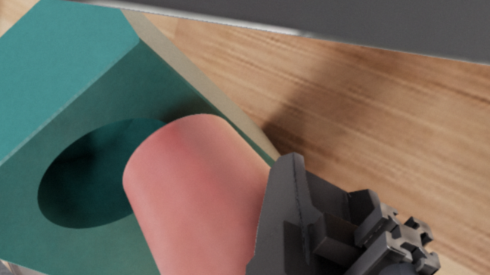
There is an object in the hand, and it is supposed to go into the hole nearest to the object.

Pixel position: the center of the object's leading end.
[178, 159]
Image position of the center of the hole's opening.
[112, 176]
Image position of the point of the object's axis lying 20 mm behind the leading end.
[214, 215]
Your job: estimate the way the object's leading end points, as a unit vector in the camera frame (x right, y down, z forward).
[-0.46, -0.71, 0.53]
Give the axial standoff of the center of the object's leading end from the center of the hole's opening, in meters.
0.0096 m
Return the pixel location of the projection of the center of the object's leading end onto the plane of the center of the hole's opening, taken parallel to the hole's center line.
[162, 134]
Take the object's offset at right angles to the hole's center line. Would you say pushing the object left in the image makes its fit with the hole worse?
No
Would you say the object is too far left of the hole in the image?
No
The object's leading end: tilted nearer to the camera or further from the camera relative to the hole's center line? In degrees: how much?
further, 1°
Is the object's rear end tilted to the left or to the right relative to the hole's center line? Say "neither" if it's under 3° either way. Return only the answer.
neither
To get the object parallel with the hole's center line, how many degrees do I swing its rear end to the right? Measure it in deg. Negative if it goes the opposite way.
-1
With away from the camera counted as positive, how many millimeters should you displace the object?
4.9 mm
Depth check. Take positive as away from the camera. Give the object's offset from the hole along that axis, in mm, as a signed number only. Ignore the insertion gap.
-4.9
